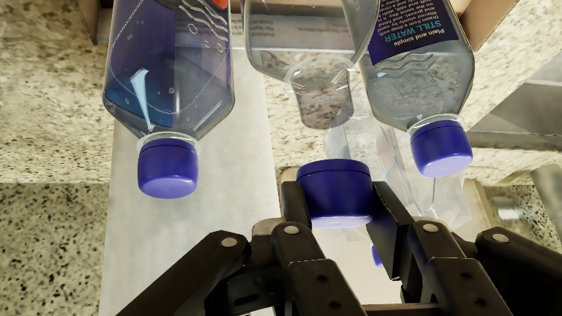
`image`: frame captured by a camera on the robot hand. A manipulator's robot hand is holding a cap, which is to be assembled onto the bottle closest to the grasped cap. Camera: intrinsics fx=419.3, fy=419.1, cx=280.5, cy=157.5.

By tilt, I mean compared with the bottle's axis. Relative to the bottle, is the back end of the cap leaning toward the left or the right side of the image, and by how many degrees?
Toward the left side, 7 degrees
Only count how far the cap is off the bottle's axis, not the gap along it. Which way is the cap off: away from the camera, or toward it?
away
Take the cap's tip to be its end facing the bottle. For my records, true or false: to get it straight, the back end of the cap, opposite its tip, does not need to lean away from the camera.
True
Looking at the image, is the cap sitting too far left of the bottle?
Yes
